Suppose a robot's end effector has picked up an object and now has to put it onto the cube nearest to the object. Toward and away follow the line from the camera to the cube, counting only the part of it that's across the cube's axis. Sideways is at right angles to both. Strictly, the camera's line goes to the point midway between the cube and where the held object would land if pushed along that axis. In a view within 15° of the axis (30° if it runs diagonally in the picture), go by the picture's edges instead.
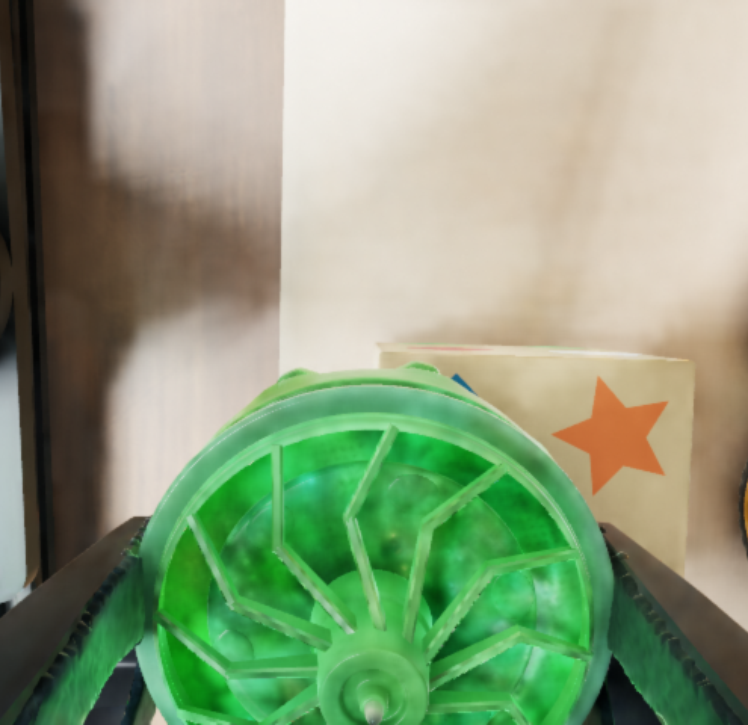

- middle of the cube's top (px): (531, 513)
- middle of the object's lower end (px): (368, 538)
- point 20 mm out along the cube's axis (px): (563, 550)
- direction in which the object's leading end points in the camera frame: [0.04, -0.21, 0.98]
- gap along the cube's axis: 21.3 mm
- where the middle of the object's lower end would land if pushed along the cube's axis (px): (366, 500)
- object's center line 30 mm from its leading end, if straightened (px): (372, 628)
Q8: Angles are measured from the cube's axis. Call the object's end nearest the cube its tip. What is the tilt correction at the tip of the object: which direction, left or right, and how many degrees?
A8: Left, 3°
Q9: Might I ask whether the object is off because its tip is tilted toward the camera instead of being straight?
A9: Yes
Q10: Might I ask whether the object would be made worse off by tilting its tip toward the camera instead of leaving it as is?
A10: Yes
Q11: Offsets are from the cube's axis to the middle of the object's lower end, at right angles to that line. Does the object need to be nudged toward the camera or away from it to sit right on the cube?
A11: Away from it
